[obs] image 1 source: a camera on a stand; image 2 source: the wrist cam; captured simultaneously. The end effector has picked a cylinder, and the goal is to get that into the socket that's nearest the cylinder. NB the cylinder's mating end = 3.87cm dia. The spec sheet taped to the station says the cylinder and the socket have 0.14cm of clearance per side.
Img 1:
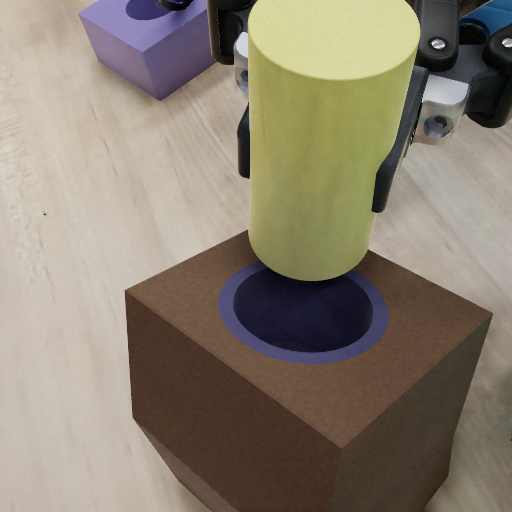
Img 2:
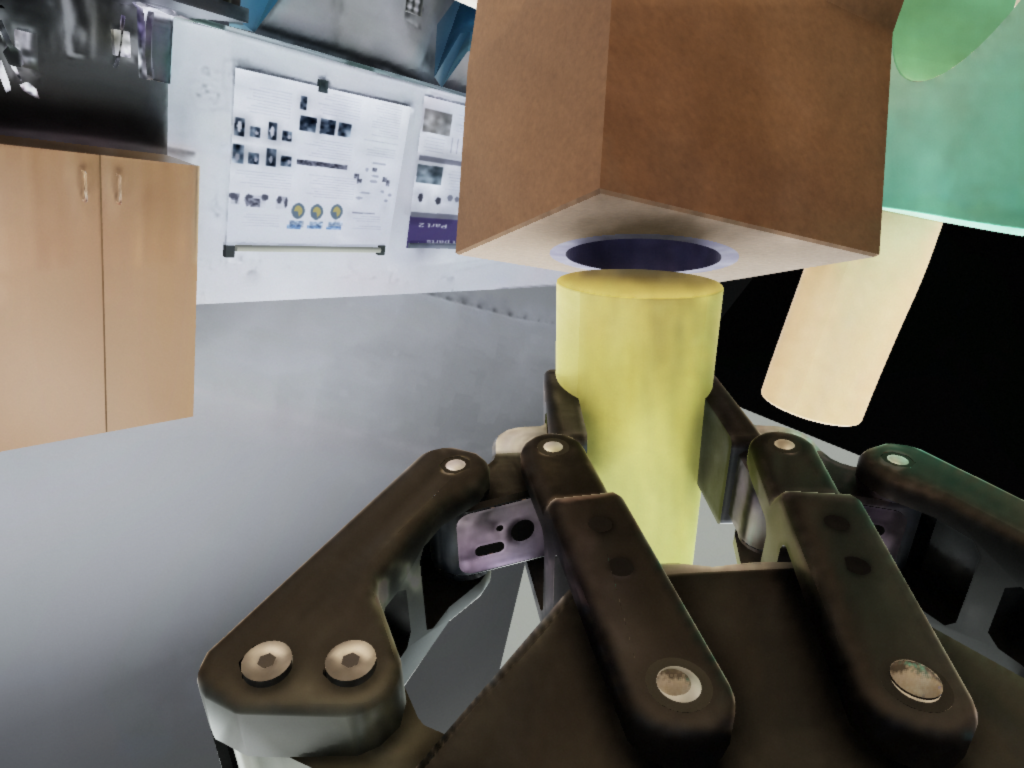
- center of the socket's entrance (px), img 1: (303, 304)
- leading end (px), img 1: (309, 230)
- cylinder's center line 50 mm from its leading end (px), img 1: (323, 107)
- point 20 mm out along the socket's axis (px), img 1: (310, 246)
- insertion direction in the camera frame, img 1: [-0.06, 0.83, 0.56]
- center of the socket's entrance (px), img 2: (641, 257)
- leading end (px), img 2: (637, 281)
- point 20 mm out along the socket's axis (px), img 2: (637, 331)
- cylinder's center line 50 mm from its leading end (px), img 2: (624, 475)
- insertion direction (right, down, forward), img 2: [0.06, -1.00, 0.01]
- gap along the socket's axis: 11 mm
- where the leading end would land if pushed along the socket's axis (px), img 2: (640, 235)
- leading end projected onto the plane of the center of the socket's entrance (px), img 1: (306, 259)
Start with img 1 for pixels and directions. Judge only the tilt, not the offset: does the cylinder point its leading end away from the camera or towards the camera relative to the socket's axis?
away
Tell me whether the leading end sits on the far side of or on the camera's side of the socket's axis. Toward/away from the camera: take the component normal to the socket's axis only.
far side
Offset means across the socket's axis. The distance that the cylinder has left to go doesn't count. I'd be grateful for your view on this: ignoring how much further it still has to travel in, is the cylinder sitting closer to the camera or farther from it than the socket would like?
farther
